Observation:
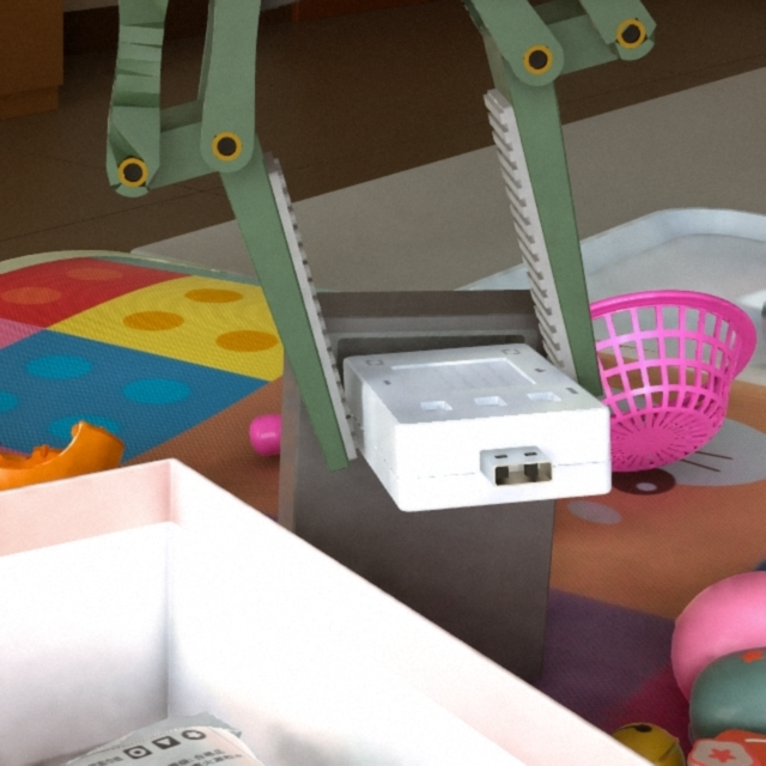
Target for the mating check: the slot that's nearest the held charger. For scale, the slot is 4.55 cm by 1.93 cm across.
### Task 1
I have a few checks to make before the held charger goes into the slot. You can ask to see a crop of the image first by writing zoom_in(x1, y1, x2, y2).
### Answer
zoom_in(300, 240, 670, 610)
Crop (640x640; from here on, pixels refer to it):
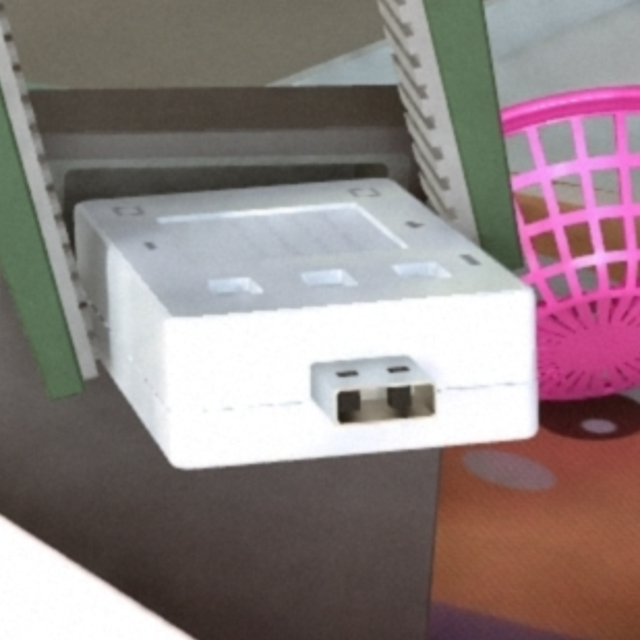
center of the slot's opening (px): x=224, y=232
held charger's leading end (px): x=234, y=253
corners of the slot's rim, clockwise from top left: x=64, y=169, x=389, y=162, x=379, y=294, x=58, y=303
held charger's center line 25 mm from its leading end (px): x=272, y=292
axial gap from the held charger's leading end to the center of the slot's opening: 4 mm
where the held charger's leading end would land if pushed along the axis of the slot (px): x=228, y=243
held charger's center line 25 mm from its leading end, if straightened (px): x=280, y=315
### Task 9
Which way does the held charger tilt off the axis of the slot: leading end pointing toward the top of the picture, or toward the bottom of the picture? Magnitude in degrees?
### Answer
down, 7 degrees
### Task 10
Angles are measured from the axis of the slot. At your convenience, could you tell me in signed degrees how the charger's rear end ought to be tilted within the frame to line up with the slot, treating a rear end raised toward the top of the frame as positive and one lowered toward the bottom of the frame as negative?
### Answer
-7°
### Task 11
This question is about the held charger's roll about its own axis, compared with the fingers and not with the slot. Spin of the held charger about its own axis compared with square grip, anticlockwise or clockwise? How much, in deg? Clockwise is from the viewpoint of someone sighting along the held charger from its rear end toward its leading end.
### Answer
clockwise, 13 degrees
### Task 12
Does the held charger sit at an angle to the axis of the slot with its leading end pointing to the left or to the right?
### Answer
right
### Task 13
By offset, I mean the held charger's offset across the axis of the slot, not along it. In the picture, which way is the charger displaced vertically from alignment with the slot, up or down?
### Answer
Down
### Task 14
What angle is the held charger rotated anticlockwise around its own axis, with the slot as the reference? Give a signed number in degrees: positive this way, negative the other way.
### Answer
4
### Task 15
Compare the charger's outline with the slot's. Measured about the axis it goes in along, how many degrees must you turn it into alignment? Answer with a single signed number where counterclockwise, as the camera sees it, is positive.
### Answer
-4 degrees
